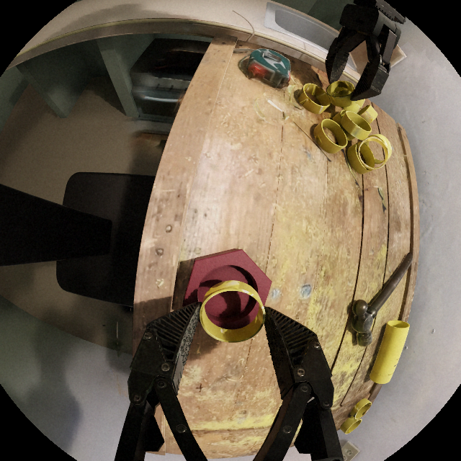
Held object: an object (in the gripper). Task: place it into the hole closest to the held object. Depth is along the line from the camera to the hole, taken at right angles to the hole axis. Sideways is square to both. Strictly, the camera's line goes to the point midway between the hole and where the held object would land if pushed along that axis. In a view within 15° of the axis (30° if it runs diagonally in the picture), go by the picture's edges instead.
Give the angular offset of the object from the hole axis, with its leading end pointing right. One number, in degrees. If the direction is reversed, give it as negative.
+12
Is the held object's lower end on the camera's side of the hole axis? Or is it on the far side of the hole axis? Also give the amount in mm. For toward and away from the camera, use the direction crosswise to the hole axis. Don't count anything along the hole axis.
8.0 mm to the far side
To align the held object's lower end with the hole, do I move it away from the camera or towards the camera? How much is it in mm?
8.0 mm towards
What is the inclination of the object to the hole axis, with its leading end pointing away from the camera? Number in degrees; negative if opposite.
-1
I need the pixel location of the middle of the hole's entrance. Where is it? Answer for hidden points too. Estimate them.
x=228, y=294
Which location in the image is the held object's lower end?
x=231, y=307
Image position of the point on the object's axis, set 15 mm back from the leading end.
x=232, y=314
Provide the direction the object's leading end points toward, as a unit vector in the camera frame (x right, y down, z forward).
[-0.02, -0.05, 1.00]
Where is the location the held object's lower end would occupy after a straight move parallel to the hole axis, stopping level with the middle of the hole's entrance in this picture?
x=229, y=303
